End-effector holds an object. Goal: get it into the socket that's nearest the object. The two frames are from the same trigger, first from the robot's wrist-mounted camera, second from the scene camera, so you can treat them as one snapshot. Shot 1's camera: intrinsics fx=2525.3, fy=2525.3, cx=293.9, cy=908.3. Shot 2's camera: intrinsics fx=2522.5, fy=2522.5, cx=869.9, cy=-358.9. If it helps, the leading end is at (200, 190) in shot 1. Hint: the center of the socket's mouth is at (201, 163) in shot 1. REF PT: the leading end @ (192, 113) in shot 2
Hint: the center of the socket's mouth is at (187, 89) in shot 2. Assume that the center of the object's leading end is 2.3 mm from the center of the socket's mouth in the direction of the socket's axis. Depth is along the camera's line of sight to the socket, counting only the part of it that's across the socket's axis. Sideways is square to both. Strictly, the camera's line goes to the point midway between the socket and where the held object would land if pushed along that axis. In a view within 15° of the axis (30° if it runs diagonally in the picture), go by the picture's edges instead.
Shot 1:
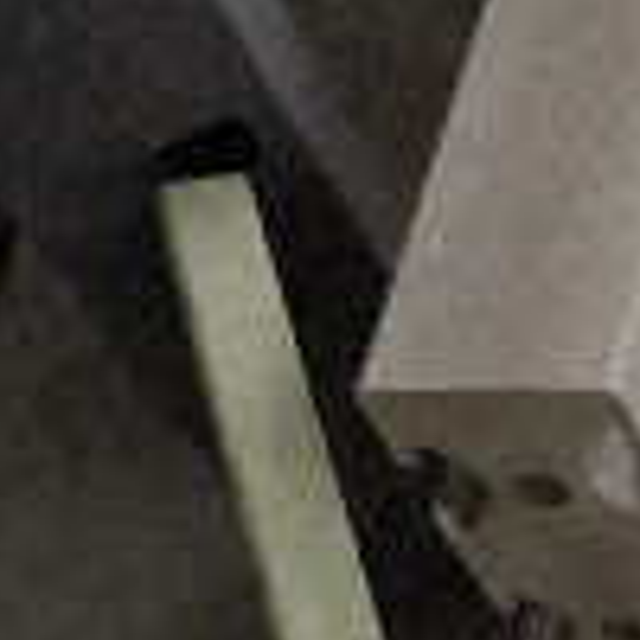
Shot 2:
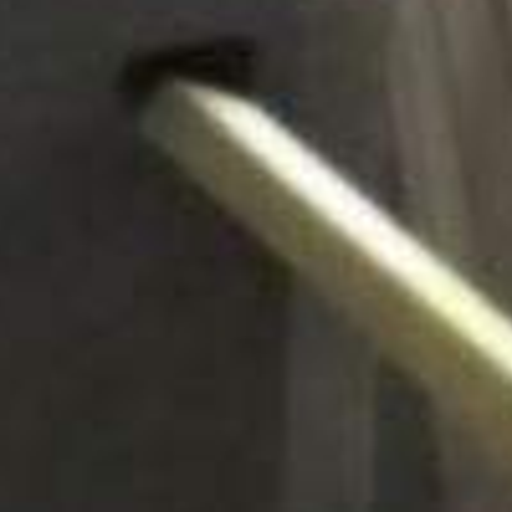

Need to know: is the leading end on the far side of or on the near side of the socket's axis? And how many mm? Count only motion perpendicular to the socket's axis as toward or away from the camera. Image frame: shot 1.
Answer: Far side, 1 mm

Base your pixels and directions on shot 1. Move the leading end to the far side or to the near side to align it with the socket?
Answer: Near side
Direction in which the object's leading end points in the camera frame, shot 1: [-0.23, -0.87, 0.44]

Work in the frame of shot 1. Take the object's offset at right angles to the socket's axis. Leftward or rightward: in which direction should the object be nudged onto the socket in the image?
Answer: Rightward

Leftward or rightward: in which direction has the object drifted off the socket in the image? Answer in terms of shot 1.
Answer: Leftward
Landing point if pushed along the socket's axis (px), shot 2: (175, 101)
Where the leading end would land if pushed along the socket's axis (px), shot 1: (196, 172)

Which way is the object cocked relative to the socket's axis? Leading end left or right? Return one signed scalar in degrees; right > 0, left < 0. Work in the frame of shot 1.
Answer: -1

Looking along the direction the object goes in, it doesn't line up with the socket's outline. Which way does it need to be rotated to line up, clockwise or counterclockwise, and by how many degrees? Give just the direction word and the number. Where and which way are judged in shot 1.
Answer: counterclockwise 27

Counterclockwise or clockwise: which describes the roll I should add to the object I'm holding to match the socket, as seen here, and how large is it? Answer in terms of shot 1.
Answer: Counterclockwise, 27°.
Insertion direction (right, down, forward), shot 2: [-0.69, -0.20, 0.70]
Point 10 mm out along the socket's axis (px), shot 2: (266, 139)
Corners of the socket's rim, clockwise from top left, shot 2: (116, 59), (257, 29), (254, 117), (114, 150)

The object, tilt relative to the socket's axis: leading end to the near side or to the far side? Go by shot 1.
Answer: Near side

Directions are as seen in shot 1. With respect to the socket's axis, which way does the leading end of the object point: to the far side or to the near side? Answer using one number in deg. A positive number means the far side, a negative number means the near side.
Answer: -6
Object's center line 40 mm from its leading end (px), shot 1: (306, 563)

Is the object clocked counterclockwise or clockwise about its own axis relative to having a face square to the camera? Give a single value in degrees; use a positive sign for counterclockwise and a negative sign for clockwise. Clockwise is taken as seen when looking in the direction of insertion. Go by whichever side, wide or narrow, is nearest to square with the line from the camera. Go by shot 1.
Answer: -13
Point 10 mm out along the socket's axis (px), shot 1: (221, 241)
